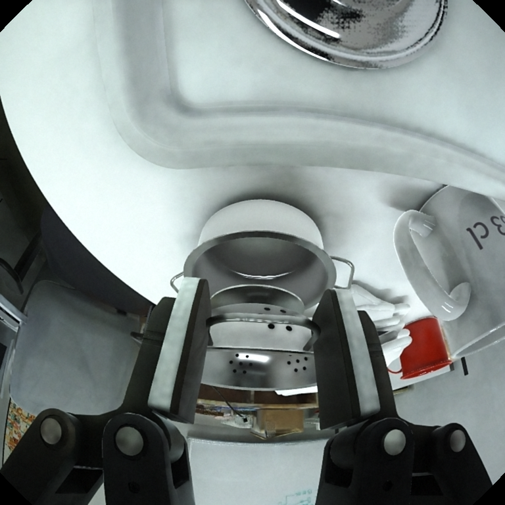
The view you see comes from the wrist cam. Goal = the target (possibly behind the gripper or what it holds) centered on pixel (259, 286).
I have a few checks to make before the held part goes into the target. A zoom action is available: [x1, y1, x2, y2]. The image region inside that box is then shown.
[120, 190, 420, 490]
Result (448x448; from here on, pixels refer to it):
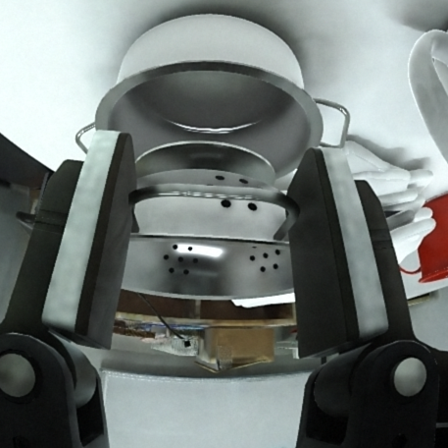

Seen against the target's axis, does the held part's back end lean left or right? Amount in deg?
0 degrees

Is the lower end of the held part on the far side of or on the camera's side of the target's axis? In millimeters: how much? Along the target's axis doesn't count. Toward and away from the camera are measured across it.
Camera's side, 5 mm

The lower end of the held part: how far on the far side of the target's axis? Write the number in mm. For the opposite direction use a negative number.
-5

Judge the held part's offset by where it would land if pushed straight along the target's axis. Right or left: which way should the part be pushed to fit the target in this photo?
It should be pushed to the right.

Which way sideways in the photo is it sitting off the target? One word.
left

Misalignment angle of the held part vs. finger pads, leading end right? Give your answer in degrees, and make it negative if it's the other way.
0
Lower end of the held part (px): (203, 180)
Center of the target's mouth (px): (208, 143)
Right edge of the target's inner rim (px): (308, 146)
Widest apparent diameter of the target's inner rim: 205 px
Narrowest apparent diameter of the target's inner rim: 115 px
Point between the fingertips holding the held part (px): (214, 168)
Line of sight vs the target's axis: 58 degrees
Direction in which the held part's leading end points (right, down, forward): [0.05, -0.75, 0.66]
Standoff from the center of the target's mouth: 20 mm
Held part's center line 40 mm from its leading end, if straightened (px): (198, 280)
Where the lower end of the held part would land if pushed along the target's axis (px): (205, 137)
